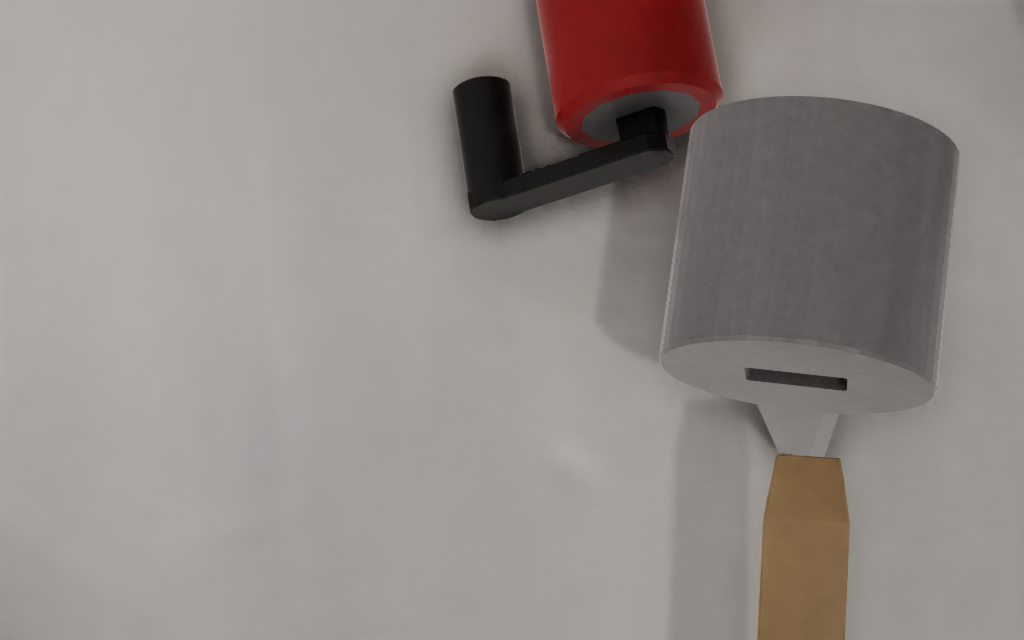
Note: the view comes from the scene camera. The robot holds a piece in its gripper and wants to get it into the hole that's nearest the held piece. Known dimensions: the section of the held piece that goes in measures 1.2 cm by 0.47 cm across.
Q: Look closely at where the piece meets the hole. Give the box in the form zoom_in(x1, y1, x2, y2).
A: zoom_in(604, 220, 1024, 640)
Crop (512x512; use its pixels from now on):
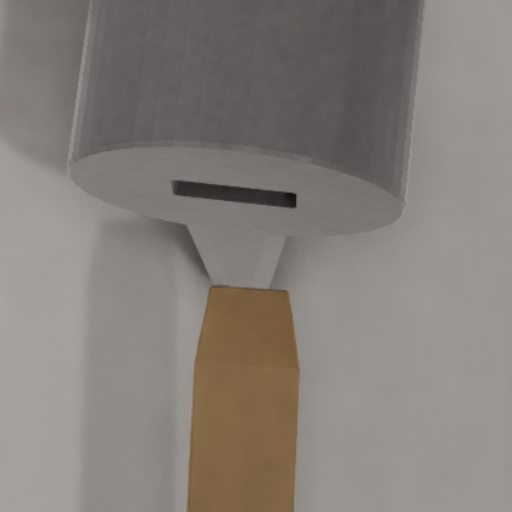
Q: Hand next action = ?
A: Tilt the piece's rear end 4 degrees to the left and 8 degrees toward the viewer, pivoting on its leading end. Twist it 6 degrees anticlockwise, as seen from its rear end. Move the piece 0.0030 m to the left and 0.0047 m away from the viewer. Then guide it straight in.
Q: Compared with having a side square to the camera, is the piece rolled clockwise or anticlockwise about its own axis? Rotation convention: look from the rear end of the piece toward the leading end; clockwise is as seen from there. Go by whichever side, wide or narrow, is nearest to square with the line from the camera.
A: Clockwise
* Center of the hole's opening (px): [233, 194]
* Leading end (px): [249, 288]
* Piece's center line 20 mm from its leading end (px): [240, 462]
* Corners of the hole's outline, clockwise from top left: [170, 179], [296, 193], [295, 208], [173, 195]
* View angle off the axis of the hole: 76 degrees
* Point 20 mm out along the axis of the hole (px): [214, 358]
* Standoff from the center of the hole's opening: 0.0121 m
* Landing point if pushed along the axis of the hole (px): [260, 187]
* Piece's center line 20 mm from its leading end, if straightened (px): [229, 459]
